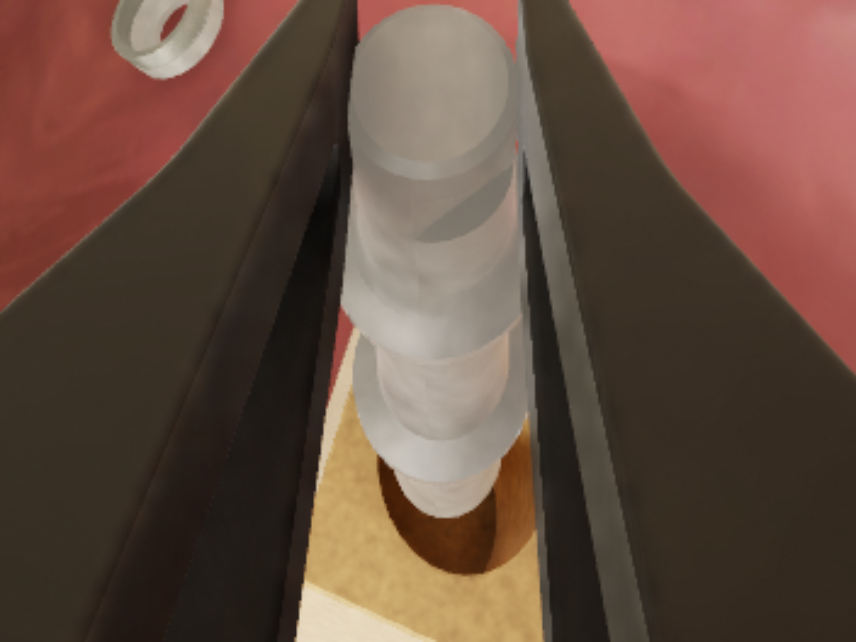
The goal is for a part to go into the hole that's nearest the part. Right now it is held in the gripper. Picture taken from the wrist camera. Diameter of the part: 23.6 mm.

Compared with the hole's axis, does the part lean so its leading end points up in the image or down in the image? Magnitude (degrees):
2 deg down
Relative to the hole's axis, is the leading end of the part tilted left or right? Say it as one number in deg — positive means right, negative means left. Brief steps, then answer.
Leading end at (447, 447)
50 mm back along its center line: (441, 315)
If it were straight, that would be at (534, 332)
The difference has a component of 90.7 px left
At about 8.03 px/mm, that's 90.7 / 8.03 = 11.3 mm
Its tail end leans asin(11.3 / 50) = 13° that way, so its leading end points right
Final answer: 13
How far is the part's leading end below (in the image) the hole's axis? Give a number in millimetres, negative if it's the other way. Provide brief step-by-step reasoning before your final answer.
Leading end at (447, 447), hole at (465, 454)
Gap along the axis ≈ 5.7 mm
Pushed straight in, it lands at (439, 458)
Its miss has a component of 5.7 px down in the image
Scale that way ≈ 8.36 px/mm
Offset = 5.7 / 8.36 = 0.7 mm
Final answer: 0.7
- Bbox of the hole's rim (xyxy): [377, 348, 550, 574]
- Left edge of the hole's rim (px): (377, 448)
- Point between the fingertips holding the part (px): (437, 21)
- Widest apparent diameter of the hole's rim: 227 px
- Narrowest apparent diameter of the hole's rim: 173 px
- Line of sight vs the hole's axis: 18 deg
